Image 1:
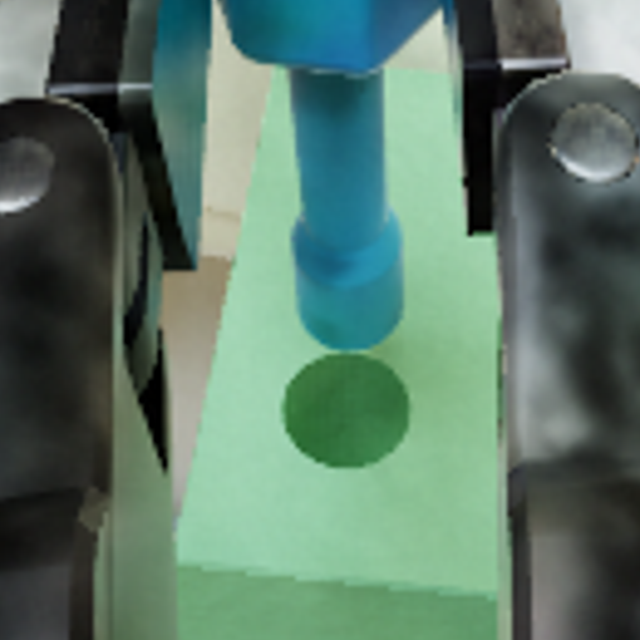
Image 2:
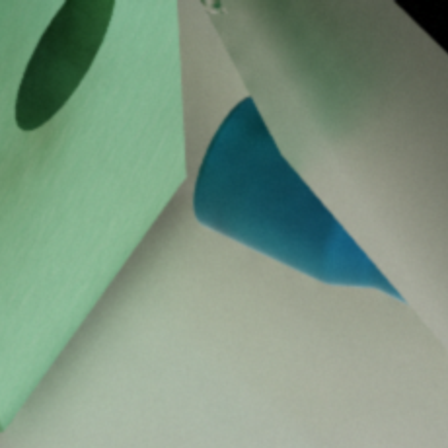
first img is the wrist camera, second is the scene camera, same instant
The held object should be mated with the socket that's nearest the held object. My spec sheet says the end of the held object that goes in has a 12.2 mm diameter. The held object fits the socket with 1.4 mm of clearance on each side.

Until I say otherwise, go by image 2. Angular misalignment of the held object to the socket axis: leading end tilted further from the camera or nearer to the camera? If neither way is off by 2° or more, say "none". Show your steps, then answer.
Leading end at (226, 158)
10 mm back along its center line: (327, 206)
If it were straight, that would be at (324, 218)
The difference has a component of 2.1 px nearer to the camera
At about 1.98 px/mm, that's 2.1 / 1.98 = 1.1 mm
Its rear end leans asin(1.1 / 10) = 6° that way, so its leading end points further from the camera
Answer: further

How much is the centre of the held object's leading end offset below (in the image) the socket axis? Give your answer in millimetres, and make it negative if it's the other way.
+0.3

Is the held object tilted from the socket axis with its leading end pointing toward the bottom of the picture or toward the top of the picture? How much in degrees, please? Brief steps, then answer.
Leading end at (226, 158)
10 mm back along its center line: (327, 206)
If it were straight, that would be at (324, 218)
The difference has a component of 11.9 px toward the top of the picture
At about 11.88 px/mm, that's 11.9 / 11.88 = 1.0 mm
Its rear end leans asin(1.0 / 10) = 6° that way, so its leading end points toward the bottom of the picture
Answer: down, 6°
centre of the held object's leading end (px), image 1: (351, 303)
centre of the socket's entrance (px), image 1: (346, 408)
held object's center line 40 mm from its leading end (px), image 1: (338, 71)
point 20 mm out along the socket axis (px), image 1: (353, 293)
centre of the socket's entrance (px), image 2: (66, 53)
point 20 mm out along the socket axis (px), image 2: (260, 174)
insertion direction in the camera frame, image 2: [-0.84, -0.54, 0.09]
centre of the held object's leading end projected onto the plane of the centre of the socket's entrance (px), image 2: (69, 60)
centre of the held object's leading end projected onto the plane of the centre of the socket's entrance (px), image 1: (345, 395)
